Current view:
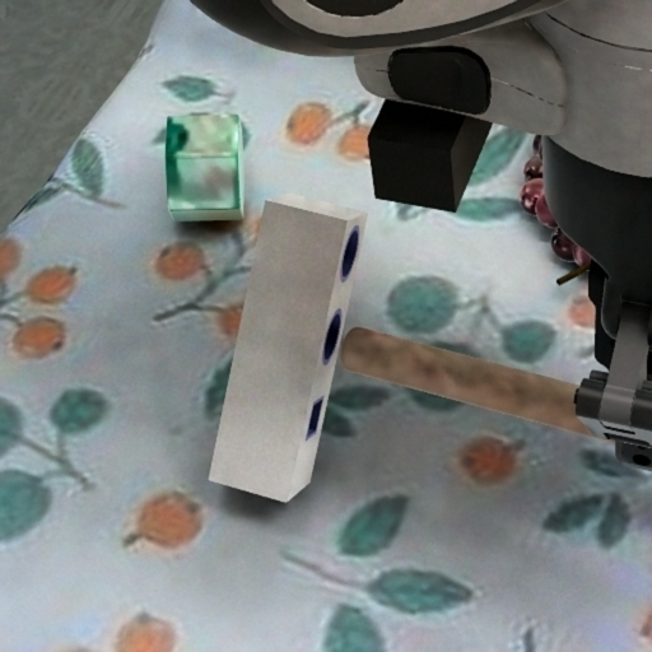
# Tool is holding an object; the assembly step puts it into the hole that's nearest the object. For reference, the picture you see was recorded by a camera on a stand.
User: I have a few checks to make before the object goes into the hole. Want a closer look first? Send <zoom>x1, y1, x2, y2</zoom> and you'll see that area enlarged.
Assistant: <zoom>270, 230, 500, 460</zoom>
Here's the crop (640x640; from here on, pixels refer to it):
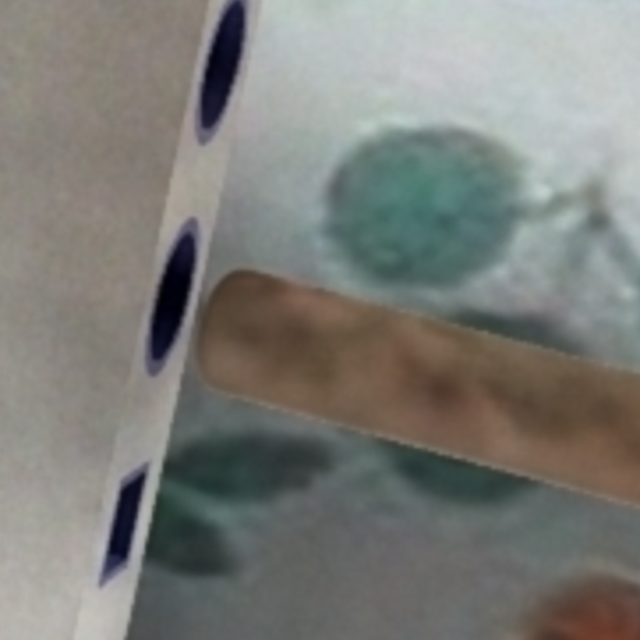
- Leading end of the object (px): (201, 322)
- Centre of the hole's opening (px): (172, 296)
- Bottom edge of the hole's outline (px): (155, 361)
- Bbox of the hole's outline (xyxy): [150, 231, 194, 361]
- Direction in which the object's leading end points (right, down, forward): [-0.94, -0.25, 0.22]
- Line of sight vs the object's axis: 78 deg
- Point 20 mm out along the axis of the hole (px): (313, 334)
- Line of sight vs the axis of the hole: 77 deg
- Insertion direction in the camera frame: [-0.94, -0.25, 0.22]
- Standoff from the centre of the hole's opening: 0.5 cm
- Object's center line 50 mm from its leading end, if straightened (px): (556, 417)
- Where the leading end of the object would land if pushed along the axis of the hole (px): (167, 313)
